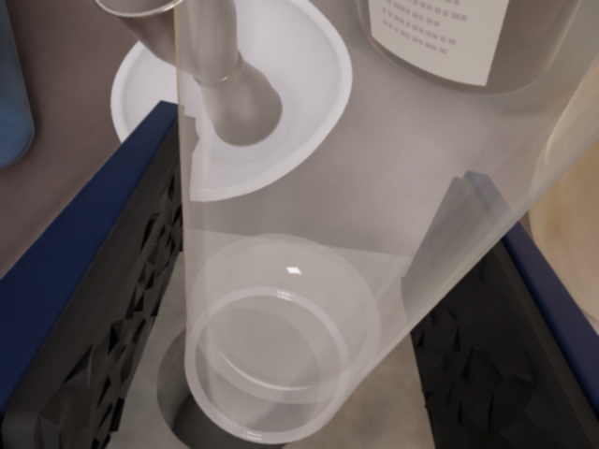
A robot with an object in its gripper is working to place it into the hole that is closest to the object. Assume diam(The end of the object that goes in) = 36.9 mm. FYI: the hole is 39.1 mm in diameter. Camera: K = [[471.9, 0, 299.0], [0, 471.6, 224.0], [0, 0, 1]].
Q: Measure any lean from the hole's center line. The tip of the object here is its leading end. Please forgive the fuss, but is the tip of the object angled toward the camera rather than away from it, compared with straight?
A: No
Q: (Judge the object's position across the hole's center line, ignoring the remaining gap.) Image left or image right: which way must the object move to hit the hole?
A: Image left
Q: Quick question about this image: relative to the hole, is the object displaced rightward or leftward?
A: It's displaced rightward.
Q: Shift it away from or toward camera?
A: Away
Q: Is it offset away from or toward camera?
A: Toward
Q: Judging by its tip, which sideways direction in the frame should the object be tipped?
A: Right
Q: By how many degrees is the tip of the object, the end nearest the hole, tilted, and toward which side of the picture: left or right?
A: 7.0° to the left
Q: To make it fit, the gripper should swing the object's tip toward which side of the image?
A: Right
